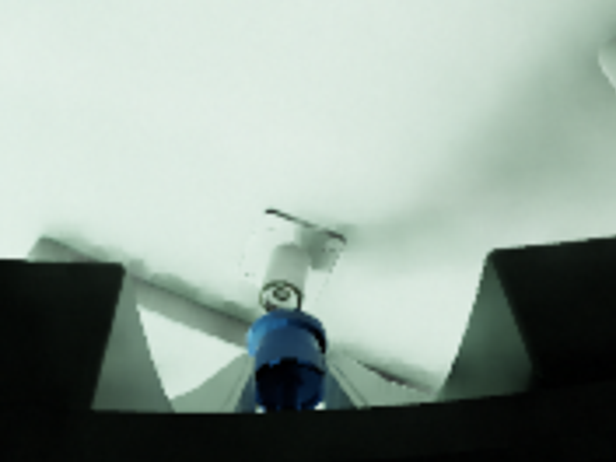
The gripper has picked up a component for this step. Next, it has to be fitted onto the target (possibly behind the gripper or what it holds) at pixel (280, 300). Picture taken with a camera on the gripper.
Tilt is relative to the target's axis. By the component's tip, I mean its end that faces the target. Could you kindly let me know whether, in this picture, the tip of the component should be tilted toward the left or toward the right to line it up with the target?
The tip should be tilted toward the right.

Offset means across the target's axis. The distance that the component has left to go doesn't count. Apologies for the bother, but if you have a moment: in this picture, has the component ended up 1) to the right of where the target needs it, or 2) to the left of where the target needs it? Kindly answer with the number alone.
1

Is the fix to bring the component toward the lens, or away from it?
Toward the lens, 4 mm.
